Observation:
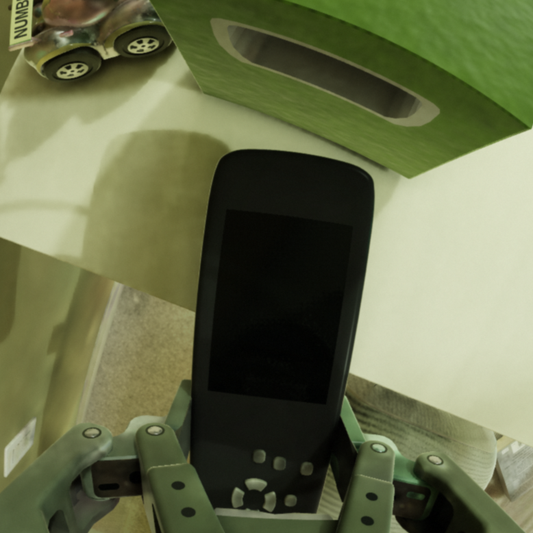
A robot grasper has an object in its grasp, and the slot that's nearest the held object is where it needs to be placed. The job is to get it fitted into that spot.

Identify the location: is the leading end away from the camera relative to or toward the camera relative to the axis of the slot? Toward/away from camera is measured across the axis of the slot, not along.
Away
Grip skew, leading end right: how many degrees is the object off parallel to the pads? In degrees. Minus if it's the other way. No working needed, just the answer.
-1
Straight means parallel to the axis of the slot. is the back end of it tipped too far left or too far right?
right
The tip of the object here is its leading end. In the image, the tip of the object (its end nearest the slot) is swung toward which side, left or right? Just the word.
left
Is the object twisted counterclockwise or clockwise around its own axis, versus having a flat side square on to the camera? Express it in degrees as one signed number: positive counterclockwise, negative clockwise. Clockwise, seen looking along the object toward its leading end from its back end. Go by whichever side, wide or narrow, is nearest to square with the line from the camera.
-1
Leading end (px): [298, 154]
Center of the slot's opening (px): [322, 72]
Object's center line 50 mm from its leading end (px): [279, 290]
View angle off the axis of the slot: 64°
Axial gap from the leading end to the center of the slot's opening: 23 mm
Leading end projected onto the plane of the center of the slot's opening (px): [324, 100]
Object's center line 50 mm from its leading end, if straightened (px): [242, 281]
